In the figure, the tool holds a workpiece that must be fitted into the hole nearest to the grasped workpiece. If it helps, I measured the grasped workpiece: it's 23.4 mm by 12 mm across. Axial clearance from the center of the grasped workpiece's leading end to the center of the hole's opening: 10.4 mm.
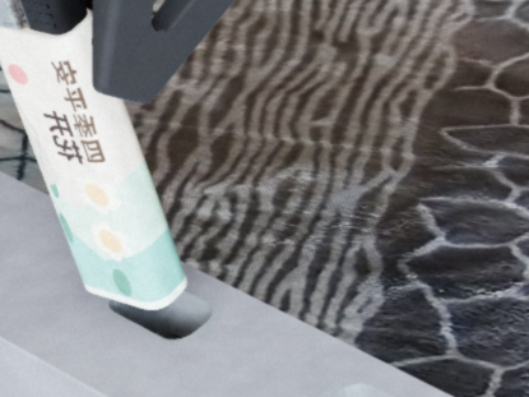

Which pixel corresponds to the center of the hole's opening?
(160, 307)
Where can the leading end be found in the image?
(136, 286)
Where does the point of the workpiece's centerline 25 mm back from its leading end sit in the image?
(101, 190)
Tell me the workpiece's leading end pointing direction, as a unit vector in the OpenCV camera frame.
[0.26, 0.78, 0.56]
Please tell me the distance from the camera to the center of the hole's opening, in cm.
59.1 cm
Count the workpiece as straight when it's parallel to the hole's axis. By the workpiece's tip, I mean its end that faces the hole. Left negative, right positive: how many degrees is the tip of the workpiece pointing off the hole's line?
3°
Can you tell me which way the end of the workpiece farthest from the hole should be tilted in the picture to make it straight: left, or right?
Right
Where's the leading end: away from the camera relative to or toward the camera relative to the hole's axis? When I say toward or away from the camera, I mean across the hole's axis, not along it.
Toward
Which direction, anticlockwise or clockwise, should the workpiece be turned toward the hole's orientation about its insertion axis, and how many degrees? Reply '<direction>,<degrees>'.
clockwise,7
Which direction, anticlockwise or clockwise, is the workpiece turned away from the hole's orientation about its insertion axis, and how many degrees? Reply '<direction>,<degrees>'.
anticlockwise,7
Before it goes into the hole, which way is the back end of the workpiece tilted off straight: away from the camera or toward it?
The back end is tilted 2° away from the camera.
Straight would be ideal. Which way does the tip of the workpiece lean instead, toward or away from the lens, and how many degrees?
Toward the lens, 2°
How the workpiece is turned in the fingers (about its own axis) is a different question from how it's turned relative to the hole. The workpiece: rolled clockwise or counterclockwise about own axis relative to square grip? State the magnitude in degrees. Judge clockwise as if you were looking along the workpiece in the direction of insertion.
Counterclockwise, 7 degrees
